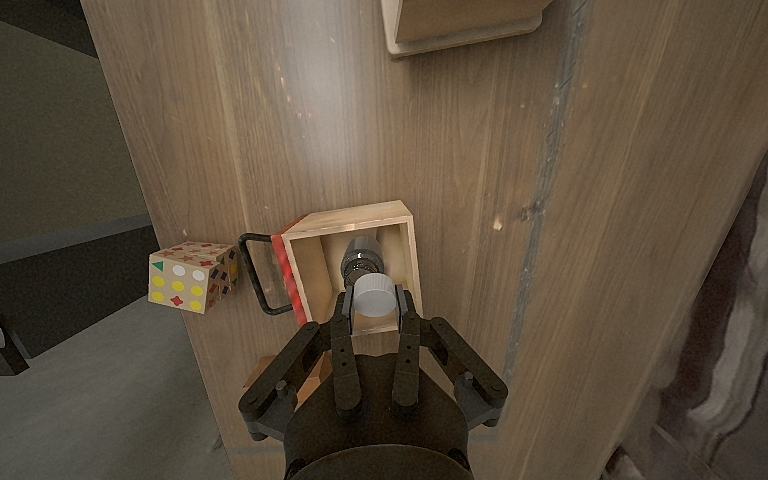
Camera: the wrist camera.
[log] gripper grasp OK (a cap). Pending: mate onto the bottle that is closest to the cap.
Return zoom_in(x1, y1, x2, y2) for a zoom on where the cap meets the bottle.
zoom_in(320, 220, 450, 350)
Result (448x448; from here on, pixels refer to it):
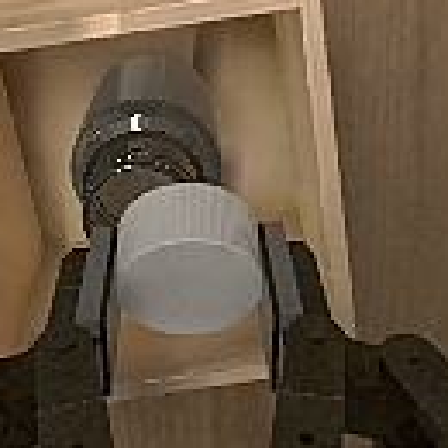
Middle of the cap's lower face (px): (188, 232)
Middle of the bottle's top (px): (141, 218)
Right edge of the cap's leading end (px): (258, 233)
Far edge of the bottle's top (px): (139, 271)
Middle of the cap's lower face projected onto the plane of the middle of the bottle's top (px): (188, 218)
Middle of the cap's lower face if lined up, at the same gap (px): (140, 232)
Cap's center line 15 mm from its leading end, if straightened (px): (188, 264)

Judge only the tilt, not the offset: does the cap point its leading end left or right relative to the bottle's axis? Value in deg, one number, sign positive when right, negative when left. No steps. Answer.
-1.5

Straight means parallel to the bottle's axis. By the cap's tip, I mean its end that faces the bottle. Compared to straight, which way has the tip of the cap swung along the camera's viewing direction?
Toward the camera
